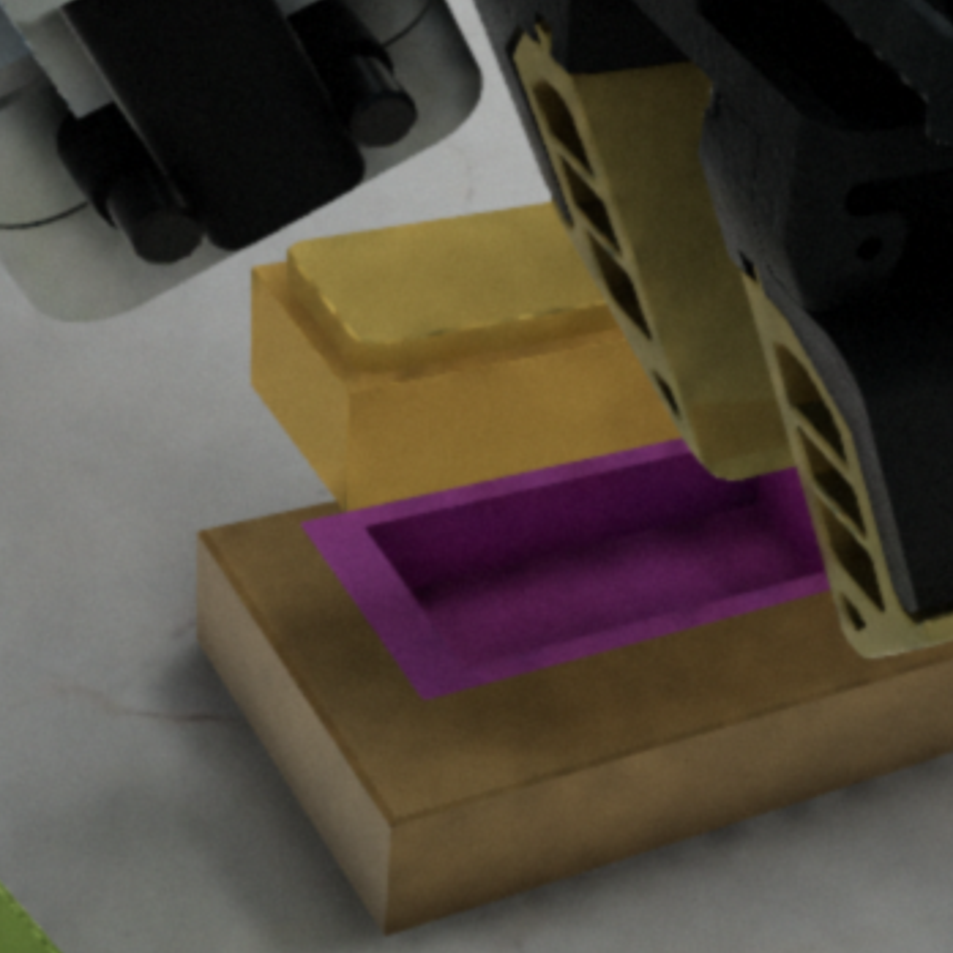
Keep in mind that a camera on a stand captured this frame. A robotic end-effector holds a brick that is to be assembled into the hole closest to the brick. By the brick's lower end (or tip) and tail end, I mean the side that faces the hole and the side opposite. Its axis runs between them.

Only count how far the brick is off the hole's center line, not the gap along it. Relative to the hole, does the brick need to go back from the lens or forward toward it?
Back from the lens, 10.4 mm.
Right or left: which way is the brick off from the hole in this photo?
It's off to the left.
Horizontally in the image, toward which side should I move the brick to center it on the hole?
The right.
